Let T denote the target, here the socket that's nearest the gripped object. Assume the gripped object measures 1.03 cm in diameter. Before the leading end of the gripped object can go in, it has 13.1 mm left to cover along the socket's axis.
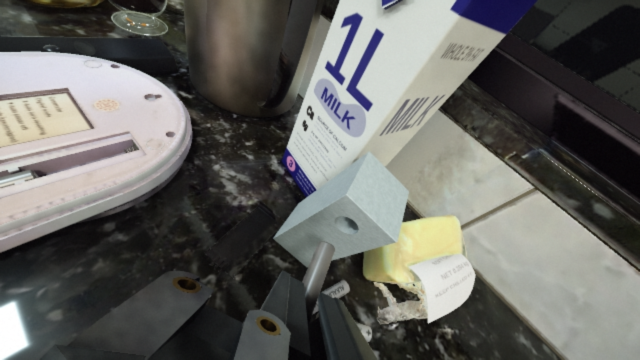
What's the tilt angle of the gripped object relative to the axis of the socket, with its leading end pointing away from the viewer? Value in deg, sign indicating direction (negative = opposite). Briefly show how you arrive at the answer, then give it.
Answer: Leading end at [327, 244]
20 mm back along its center line: [313, 279]
If it were straight, that would be at [311, 276]
The difference has a component of 2.4 px away from the viewer
At about 0.77 px/mm, that's 2.4 / 0.77 = 3.1 mm
Its rear end leans asin(3.1 / 20) = 9° that way, so its leading end points toward the viewer
Answer: -9

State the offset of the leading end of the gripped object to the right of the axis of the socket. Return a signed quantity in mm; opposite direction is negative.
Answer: -5.0

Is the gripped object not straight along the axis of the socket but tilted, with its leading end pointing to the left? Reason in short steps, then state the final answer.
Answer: Leading end at [327, 244]
20 mm back along its center line: [313, 279]
If it were straight, that would be at [311, 276]
The difference has a component of 3.7 px to the right
At about 1.98 px/mm, that's 3.7 / 1.98 = 1.9 mm
Its rear end leans asin(1.9 / 20) = 5° that way, so its leading end points to the left
Answer: yes

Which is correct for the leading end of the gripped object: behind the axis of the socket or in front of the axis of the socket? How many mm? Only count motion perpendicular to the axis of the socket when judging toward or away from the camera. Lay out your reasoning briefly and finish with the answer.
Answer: Leading end at [327, 244], socket at [346, 225]
Gap along the axis ≈ 13.1 mm
Pushed straight in, it lands at [335, 227]
Its miss has a component of 6.9 px away from the viewer
Scale that way ≈ 0.98 px/mm
Offset = 6.9 / 0.98 = 7.0 mm
Answer: 7.0 mm behind

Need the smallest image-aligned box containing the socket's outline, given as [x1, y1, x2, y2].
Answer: [334, 216, 358, 234]

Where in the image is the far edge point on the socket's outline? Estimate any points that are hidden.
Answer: [342, 231]

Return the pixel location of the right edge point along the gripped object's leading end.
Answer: [335, 248]

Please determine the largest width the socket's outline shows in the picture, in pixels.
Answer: 26

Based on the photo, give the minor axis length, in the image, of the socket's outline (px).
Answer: 15

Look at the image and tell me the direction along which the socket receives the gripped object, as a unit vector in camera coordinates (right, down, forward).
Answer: [0.43, -0.60, 0.68]

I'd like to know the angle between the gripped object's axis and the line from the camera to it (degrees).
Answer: 69

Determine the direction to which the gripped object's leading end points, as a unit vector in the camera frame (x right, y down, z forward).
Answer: [0.37, -0.73, 0.58]

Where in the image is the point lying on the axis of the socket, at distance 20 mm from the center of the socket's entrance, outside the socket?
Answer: [333, 253]

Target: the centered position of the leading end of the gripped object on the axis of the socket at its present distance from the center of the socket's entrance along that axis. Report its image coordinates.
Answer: [338, 243]
